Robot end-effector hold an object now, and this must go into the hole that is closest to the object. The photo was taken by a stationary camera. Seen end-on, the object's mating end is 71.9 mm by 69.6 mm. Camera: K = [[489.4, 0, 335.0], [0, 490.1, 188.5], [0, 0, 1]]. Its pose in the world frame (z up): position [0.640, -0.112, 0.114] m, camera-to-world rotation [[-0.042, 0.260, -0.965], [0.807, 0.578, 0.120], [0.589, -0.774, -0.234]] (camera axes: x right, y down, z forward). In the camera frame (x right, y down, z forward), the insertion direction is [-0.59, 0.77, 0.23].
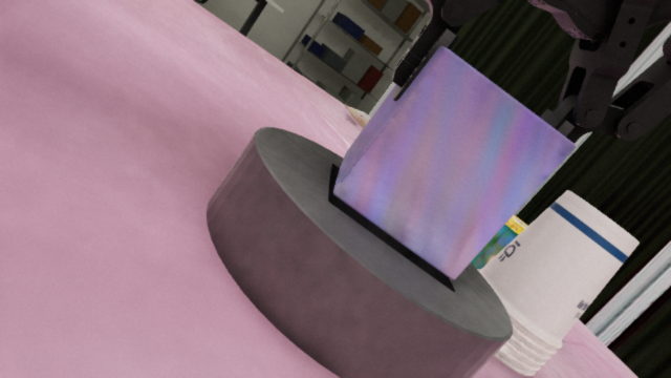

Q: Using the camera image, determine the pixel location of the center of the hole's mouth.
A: (386, 220)
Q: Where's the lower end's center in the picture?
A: (393, 209)
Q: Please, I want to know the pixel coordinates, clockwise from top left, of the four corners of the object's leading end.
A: (345, 153), (441, 221), (454, 282), (327, 192)
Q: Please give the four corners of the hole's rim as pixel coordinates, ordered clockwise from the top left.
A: (332, 163), (431, 234), (455, 293), (324, 199)
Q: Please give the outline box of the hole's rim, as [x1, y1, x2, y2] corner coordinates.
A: [324, 163, 455, 293]
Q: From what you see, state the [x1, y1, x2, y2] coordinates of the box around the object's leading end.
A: [327, 153, 454, 282]
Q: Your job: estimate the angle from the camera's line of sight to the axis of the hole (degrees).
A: 77°
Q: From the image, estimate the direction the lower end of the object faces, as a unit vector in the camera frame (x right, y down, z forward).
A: [-0.57, 0.76, 0.33]
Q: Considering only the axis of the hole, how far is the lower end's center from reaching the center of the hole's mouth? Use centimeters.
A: 0.64 cm
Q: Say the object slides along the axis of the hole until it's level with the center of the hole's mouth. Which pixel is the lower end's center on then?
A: (385, 219)
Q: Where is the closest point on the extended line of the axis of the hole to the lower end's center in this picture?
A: (394, 210)
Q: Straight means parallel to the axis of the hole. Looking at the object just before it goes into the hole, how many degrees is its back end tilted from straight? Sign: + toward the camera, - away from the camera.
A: +5°
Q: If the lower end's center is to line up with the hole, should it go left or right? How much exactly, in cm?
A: right, 0.08 cm
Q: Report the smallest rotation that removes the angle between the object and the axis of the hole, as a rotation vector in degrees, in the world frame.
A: [-1, -5, 0]
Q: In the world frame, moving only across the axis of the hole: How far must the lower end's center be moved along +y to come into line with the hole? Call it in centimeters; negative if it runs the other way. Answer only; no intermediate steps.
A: 0.08
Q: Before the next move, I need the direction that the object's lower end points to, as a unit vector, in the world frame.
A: [-0.09, 0.02, -1.00]
